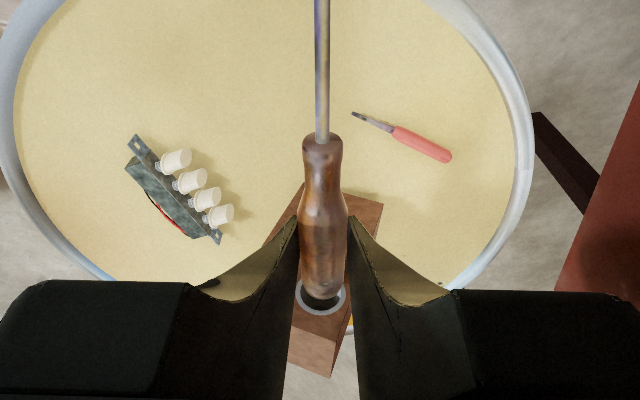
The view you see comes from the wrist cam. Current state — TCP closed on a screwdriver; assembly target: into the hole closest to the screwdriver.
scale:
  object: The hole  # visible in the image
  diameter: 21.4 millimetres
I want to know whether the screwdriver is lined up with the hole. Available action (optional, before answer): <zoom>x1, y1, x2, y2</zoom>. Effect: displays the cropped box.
<zoom>250, 170, 450, 370</zoom>
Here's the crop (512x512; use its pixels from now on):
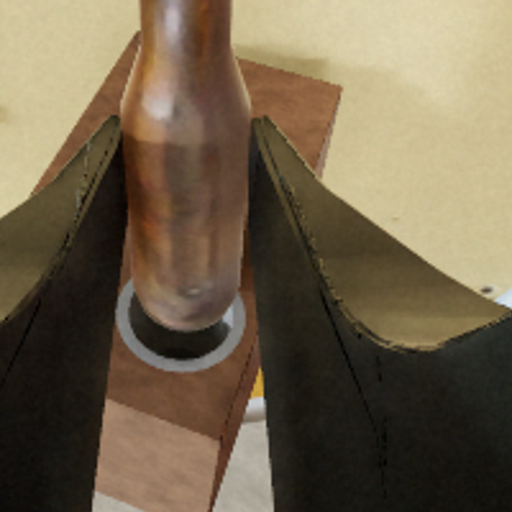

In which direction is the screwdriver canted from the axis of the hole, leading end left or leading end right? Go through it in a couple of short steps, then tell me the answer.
Leading end at (186, 294)
50 mm back along its center line: (186, 111)
If it were straight, that would be at (202, 114)
The difference has a component of 16.9 px left
At about 6.3 px/mm, that's 16.9 / 6.3 = 2.7 mm
Its rear end leans asin(2.7 / 50) = 3° that way, so its leading end points right
Final answer: right

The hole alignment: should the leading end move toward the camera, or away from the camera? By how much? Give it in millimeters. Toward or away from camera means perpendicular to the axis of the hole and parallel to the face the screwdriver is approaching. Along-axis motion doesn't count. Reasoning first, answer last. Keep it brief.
Leading end at (186, 294), hole at (180, 312)
Gap along the axis ≈ 9.7 mm
Pushed straight in, it lands at (183, 322)
Its miss has a component of 8.9 px toward the camera
Scale that way ≈ 4.26 px/mm
Offset = 8.9 / 4.26 = 2.1 mm
Final answer: 2.1 mm away
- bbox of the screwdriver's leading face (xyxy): [139, 257, 232, 335]
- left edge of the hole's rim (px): (128, 307)
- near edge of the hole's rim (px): (176, 360)
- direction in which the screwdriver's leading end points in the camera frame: [0.01, 0.75, 0.67]
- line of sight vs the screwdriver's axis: 34 deg
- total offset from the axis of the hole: 2.2 mm
